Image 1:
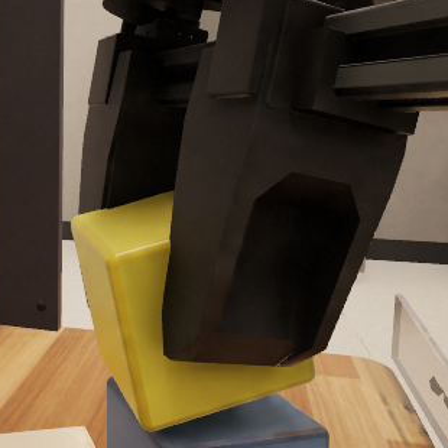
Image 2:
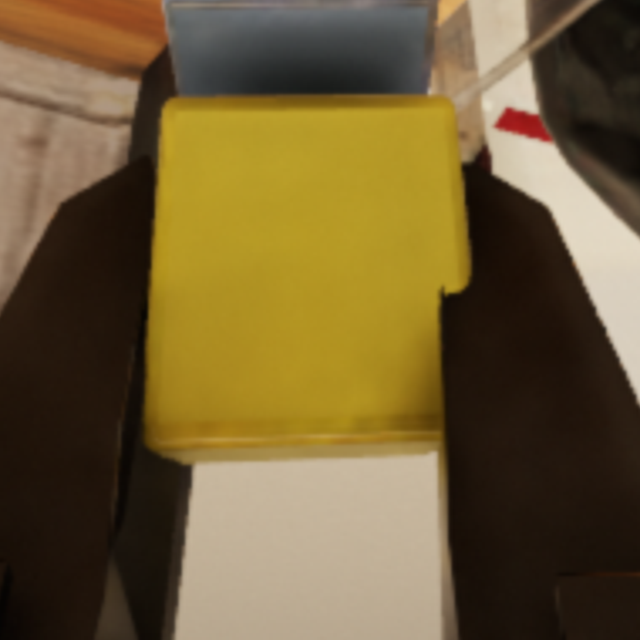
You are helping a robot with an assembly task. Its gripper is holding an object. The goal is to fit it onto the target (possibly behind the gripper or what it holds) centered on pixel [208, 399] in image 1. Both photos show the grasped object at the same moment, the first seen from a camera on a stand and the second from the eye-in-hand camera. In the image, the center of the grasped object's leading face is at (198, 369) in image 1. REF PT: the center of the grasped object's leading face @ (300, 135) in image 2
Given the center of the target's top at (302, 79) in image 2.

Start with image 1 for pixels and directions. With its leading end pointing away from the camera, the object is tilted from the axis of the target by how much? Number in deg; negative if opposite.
8
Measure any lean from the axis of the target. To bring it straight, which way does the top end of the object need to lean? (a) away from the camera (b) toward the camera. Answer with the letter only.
a
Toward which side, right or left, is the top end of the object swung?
left
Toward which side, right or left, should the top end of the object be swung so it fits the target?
right
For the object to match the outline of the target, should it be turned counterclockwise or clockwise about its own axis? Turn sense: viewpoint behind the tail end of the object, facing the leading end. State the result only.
Counterclockwise
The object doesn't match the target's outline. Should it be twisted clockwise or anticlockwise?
anticlockwise
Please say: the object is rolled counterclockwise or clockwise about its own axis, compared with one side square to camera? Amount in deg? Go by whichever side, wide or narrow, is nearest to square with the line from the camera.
Counterclockwise, 17 degrees
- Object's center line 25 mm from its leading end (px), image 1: (173, 236)
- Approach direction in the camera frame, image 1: [-0.01, 0.99, 0.12]
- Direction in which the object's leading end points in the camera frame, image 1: [0.22, 0.96, 0.20]
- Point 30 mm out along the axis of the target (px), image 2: (303, 370)
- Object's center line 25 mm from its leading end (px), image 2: (307, 400)
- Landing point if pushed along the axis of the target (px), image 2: (300, 90)
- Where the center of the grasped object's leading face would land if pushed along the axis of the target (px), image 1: (197, 399)
